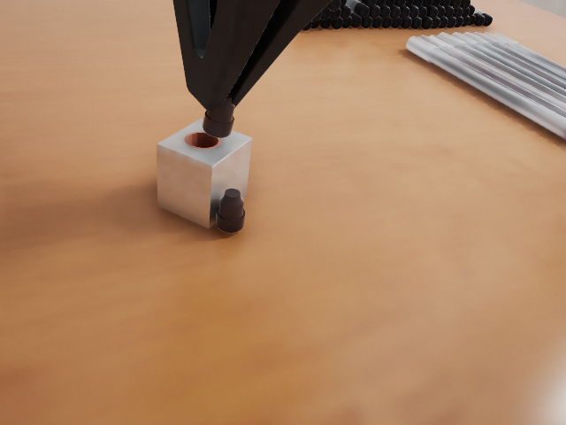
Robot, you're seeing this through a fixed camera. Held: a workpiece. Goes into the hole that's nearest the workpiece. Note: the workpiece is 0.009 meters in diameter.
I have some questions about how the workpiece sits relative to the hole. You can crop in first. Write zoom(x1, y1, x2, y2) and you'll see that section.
zoom(150, 80, 260, 190)
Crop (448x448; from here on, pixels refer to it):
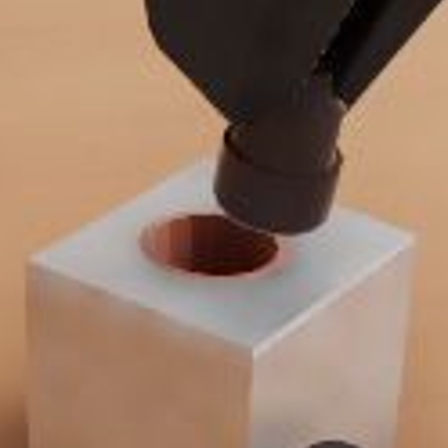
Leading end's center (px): [269, 211]
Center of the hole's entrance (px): [214, 244]
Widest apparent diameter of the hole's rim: 126 px
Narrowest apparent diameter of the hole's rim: 60 px
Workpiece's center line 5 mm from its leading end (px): [282, 154]
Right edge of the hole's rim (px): [278, 248]
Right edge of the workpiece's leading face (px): [328, 223]
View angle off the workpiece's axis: 61°
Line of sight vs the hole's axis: 61°
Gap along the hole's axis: 3.3 mm
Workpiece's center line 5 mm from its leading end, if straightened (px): [272, 152]
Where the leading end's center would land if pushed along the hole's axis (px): [267, 249]

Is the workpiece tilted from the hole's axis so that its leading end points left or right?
Left

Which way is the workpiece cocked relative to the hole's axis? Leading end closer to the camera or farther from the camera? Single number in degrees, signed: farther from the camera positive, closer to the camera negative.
2

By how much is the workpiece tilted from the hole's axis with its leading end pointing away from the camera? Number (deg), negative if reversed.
2
